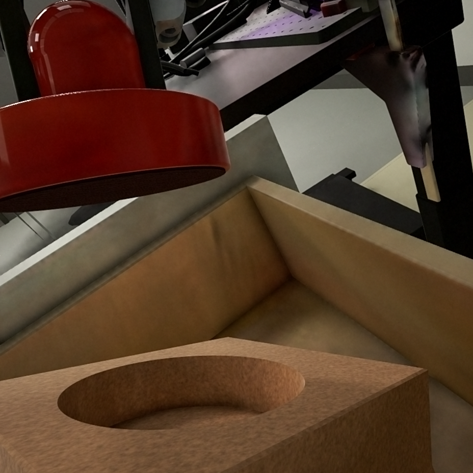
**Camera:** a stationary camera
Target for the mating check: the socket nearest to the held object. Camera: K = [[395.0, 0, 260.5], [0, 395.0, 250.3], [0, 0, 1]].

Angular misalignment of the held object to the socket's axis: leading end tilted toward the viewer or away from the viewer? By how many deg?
6° away
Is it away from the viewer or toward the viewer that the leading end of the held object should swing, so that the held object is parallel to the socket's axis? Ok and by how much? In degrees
6° toward
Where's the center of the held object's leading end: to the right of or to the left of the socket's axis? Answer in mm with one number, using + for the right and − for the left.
-21
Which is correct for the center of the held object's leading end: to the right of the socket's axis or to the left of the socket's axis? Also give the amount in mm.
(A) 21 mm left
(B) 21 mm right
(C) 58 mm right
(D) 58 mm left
A
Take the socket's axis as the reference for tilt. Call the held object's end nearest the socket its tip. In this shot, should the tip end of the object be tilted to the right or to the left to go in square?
It should be tilted to the left.
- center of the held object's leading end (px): (117, 192)
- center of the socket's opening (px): (188, 381)
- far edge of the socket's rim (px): (180, 356)
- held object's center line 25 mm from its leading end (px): (99, 113)
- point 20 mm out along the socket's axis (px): (187, 320)
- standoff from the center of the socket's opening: 62 mm
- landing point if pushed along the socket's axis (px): (119, 386)
